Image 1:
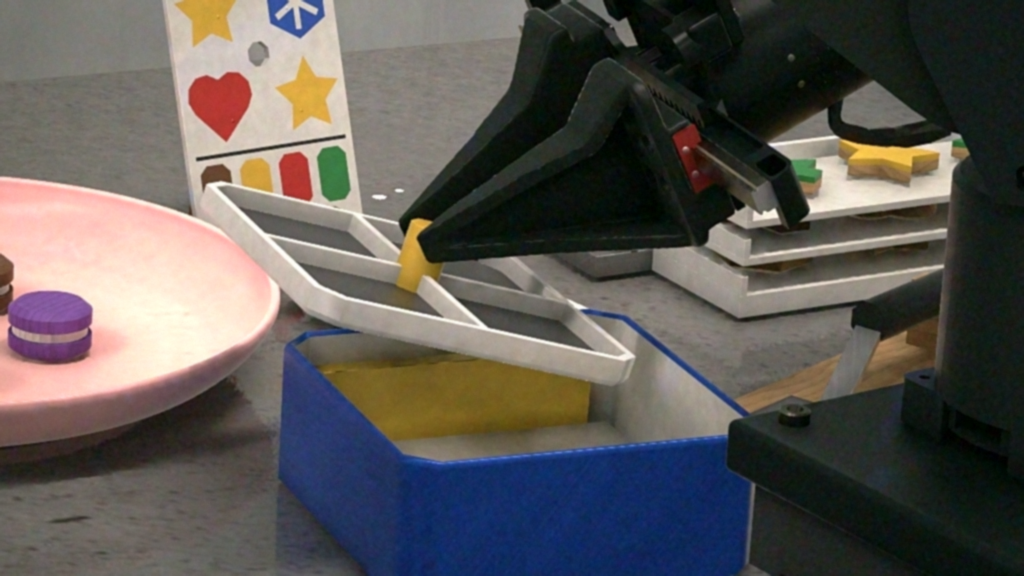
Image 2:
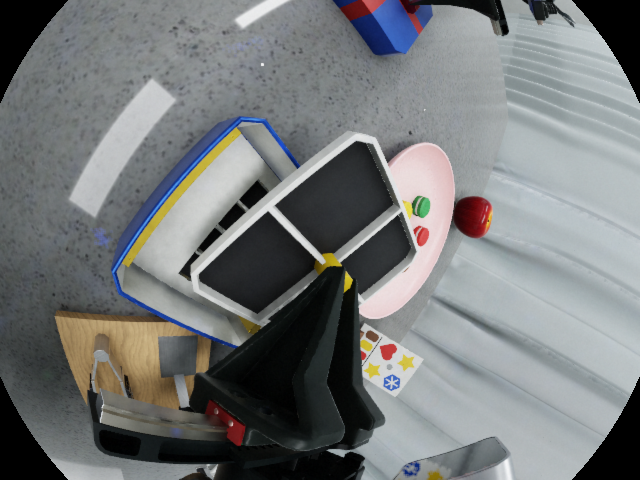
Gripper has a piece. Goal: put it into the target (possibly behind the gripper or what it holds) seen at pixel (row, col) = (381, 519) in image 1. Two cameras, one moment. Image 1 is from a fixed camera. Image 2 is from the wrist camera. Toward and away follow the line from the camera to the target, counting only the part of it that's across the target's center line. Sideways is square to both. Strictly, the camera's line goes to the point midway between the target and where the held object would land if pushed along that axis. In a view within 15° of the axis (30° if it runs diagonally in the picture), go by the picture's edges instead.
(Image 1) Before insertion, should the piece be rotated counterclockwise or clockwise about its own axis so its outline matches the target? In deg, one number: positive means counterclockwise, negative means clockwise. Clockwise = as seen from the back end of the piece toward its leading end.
-1
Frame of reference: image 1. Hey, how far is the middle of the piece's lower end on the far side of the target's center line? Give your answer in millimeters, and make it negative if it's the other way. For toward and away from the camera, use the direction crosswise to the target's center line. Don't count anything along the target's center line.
12.7
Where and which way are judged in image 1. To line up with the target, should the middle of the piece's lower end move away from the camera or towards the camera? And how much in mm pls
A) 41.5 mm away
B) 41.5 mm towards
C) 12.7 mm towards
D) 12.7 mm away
C
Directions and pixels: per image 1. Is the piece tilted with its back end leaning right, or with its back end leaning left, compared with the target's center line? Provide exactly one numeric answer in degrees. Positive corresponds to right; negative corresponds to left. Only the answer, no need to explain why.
15
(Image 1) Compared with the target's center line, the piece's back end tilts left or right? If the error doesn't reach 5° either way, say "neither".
Right
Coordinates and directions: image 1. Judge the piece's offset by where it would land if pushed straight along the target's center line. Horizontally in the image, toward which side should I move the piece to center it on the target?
The right.
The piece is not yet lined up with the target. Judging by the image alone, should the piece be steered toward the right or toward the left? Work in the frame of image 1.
Toward the right
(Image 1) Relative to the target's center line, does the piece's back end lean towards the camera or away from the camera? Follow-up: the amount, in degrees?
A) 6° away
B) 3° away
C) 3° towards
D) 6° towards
A
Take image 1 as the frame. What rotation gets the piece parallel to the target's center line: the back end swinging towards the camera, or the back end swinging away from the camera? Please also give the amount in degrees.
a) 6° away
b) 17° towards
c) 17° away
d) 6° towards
d
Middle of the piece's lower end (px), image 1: (409, 295)
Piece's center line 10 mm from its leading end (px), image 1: (419, 265)
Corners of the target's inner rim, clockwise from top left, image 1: (282, 334), (613, 308), (767, 430), (414, 464)
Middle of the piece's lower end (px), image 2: (323, 259)
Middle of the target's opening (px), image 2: (248, 258)
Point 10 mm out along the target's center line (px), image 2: (255, 266)
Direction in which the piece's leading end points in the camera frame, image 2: [-0.40, -0.55, 0.74]
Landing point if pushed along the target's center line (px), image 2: (302, 245)
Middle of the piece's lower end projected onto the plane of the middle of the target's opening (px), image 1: (405, 360)
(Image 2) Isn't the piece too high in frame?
Yes
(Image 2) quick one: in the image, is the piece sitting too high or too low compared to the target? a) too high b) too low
a
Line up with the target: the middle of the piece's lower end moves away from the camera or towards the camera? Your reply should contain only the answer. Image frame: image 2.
Towards
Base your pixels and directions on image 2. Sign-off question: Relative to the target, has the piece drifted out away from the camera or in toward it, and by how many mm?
Out away from the camera, 26.3 mm
